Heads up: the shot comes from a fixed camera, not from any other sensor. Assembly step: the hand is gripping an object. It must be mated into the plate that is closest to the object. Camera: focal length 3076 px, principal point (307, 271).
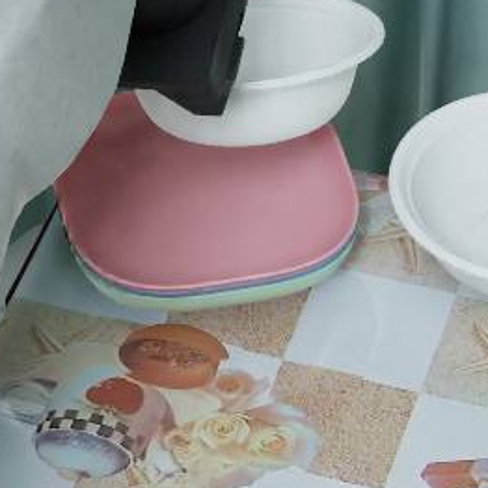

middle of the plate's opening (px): (203, 178)
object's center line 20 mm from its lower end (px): (243, 81)
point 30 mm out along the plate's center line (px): (203, 132)
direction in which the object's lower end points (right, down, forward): [0.05, 0.92, 0.40]
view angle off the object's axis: 69°
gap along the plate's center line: 29 mm
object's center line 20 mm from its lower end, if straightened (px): (246, 88)
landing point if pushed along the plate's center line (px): (245, 163)
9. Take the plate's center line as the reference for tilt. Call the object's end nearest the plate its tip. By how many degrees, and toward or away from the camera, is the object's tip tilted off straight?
21 degrees, toward the camera.
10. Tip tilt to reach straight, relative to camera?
21° away from the camera.
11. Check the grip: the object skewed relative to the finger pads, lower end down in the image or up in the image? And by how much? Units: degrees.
38° down
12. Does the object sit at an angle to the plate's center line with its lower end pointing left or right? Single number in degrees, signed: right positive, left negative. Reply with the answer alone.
+4
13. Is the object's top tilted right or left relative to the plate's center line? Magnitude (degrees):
4° left
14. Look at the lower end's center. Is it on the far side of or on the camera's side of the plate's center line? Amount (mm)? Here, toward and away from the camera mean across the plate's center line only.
11 mm to the far side
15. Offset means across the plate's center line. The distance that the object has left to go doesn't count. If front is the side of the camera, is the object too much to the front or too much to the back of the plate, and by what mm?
Too much to the back, 11 mm.
